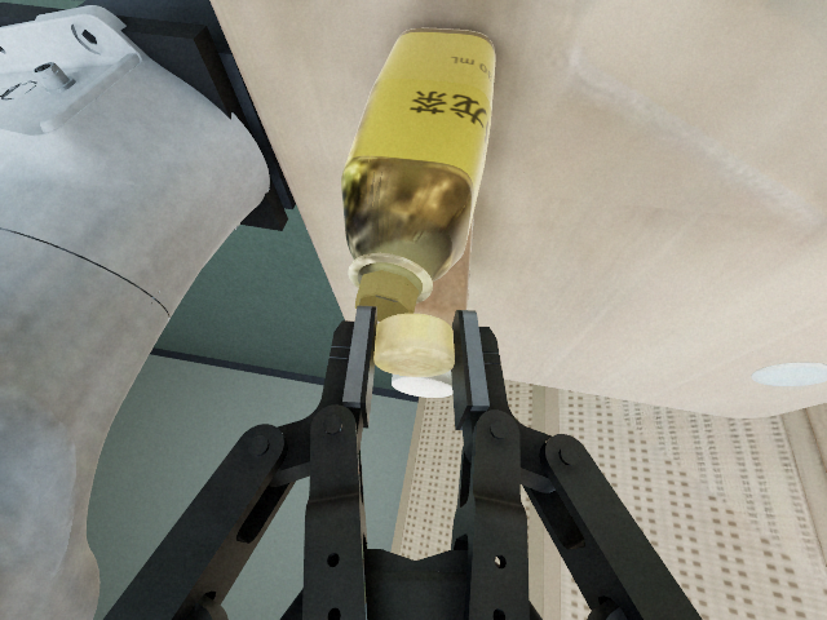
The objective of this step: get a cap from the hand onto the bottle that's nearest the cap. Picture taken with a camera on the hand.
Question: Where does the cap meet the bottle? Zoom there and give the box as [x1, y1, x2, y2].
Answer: [340, 220, 590, 470]
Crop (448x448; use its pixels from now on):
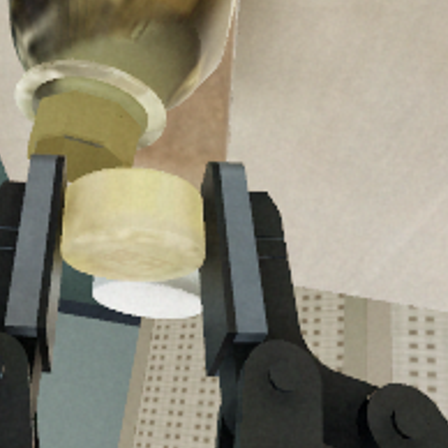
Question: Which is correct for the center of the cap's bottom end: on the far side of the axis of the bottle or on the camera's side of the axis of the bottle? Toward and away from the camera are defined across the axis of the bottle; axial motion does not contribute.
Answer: Camera's side
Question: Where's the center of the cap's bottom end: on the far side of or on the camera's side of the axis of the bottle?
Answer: Camera's side
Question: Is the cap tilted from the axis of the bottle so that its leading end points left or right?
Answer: Left
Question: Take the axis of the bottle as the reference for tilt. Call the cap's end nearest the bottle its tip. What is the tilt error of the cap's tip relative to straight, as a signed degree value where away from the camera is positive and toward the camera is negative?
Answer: +2°
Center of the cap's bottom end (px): (132, 198)
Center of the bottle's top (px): (78, 161)
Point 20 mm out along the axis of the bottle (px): (56, 244)
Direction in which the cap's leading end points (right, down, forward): [0.04, -0.87, 0.49]
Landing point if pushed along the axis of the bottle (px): (138, 171)
